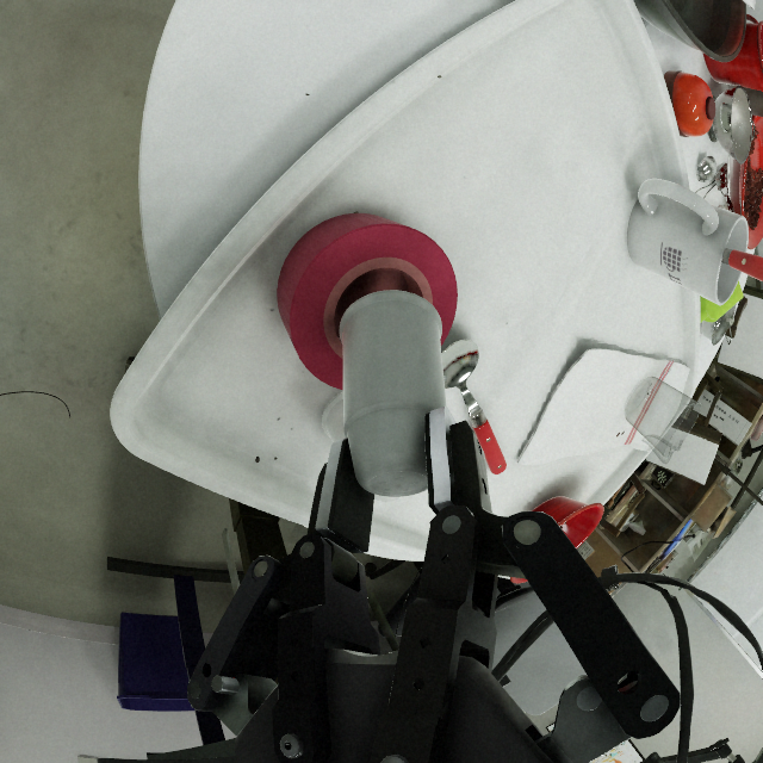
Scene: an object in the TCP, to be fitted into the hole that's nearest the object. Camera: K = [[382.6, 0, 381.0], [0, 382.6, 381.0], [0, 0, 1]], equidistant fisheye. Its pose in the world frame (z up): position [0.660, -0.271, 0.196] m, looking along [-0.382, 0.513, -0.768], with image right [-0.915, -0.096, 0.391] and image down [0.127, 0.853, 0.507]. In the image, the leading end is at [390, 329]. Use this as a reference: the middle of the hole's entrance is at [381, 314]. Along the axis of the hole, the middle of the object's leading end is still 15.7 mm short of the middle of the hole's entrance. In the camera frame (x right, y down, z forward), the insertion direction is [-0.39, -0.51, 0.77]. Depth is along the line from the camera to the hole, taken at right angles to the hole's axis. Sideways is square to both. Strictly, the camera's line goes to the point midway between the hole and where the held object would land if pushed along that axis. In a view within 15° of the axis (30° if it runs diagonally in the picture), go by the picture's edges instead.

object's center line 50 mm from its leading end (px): [395, 426]
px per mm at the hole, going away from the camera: 1.8
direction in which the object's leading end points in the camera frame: [-0.02, -0.78, 0.63]
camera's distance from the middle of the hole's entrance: 18.3 cm
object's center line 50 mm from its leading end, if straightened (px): [450, 388]
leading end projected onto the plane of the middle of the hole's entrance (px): [377, 316]
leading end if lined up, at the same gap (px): [394, 327]

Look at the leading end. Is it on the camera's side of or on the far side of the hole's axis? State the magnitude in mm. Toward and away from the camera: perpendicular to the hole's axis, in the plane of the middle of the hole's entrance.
camera's side, 1.0 mm

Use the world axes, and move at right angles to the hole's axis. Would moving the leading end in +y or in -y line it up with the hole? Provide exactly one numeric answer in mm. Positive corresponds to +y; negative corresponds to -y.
-0.7

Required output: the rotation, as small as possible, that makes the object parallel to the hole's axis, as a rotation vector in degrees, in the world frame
[20, -19, 0]

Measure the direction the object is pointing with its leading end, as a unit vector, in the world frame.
[-0.32, -0.34, -0.88]
